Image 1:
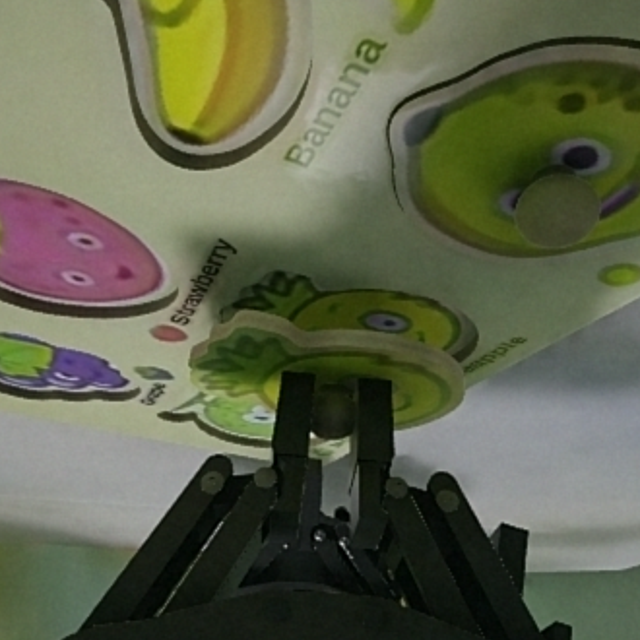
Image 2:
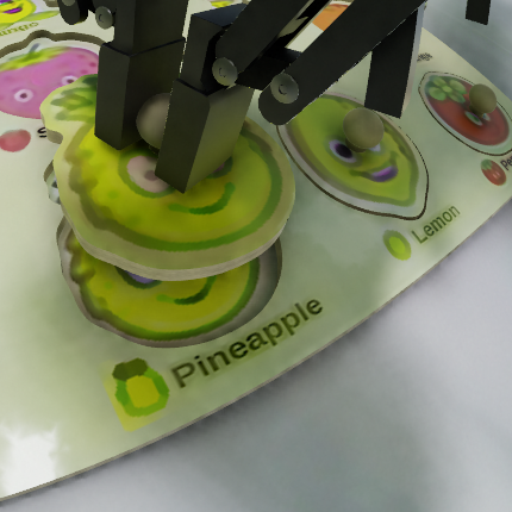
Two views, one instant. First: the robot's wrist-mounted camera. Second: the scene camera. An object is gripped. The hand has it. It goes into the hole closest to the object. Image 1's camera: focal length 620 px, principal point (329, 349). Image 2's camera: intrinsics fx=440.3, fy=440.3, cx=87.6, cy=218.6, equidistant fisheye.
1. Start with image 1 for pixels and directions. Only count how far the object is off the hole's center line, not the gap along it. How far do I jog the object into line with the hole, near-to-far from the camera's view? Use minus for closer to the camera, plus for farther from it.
+5.5 mm
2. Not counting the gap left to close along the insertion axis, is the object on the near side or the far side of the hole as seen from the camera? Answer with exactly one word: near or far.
near
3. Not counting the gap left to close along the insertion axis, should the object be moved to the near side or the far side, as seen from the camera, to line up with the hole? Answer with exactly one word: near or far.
far
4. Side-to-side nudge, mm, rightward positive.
4.7 mm
